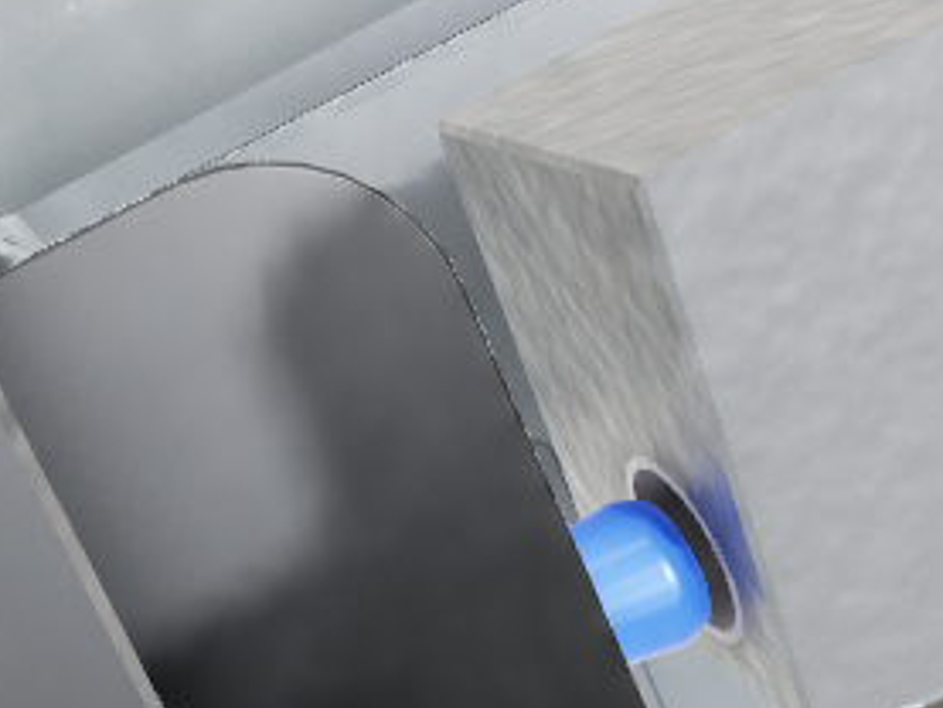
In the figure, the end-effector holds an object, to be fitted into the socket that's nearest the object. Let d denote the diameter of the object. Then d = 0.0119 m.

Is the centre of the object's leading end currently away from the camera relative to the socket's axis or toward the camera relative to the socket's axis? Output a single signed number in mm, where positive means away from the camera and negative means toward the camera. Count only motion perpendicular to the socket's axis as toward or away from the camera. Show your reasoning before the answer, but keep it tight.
Leading end at x=677, y=559, socket at x=682, y=550
Gap along the axis ≈ 1.5 mm
Pushed straight in, it lands at x=696, y=550
Its miss has a component of 12.3 px toward the camera
Scale that way ≈ 3.9 px/mm
Offset = 12.3 / 3.9 = 3.2 mm
Answer: -3.2
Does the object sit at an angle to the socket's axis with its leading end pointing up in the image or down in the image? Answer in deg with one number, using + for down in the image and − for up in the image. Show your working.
Leading end at x=677, y=559
10 mm back along its center line: x=552, y=617
If it were straight, that would be at x=553, y=618
The difference has a component of 1.4 px up in the image
At about 13.39 px/mm, that's 1.4 / 13.39 = 0.1 mm
Its back end leans asin(0.1 / 10) = 1° that way, so its leading end points down in the image
Answer: 1
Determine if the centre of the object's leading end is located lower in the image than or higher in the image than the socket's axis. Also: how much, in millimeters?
lower, 0.5 mm
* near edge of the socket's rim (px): x=707, y=537
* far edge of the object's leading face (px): x=660, y=567
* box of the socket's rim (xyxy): [633, 468, 734, 631]
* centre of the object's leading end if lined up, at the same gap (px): x=664, y=558
